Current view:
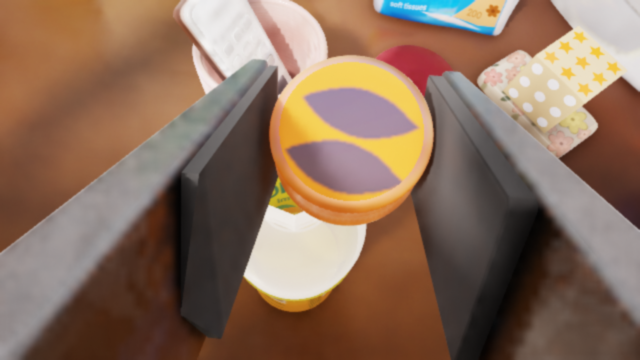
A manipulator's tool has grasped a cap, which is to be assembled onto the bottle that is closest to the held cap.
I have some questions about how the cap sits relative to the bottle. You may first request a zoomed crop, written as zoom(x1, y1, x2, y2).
zoom(190, 40, 480, 330)
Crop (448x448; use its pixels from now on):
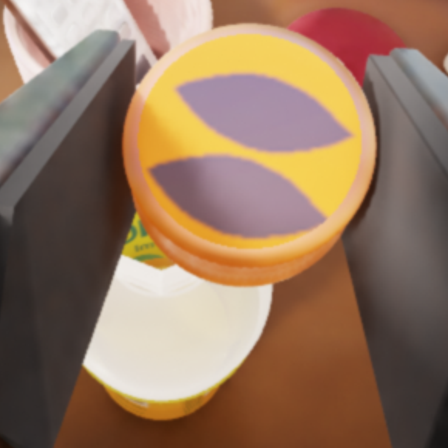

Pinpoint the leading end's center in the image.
(242, 176)

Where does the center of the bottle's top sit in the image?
(161, 210)

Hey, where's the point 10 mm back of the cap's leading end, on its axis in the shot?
(245, 159)

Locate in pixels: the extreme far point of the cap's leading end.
(254, 73)

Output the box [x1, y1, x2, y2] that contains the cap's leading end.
[133, 74, 352, 286]

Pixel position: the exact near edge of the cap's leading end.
(230, 286)

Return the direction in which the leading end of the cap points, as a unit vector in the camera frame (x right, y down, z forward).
[0.03, 0.17, 0.98]

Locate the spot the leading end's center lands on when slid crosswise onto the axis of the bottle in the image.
(160, 141)

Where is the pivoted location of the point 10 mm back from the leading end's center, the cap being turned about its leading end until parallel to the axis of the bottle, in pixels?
(251, 148)

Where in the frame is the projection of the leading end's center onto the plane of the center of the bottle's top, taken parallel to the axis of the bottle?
(223, 238)

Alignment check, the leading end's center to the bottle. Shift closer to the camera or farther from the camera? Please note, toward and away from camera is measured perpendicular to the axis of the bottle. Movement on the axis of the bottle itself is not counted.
farther

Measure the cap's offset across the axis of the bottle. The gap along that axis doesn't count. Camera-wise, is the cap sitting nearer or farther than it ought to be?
nearer

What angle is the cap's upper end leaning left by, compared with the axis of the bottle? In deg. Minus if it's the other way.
4

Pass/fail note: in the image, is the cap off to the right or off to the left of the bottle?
Off to the right

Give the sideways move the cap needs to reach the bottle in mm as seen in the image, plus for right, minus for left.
-13 mm

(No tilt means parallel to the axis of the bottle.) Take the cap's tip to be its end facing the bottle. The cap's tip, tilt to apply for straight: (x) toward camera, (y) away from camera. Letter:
x

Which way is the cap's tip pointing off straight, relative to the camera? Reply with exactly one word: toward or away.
away
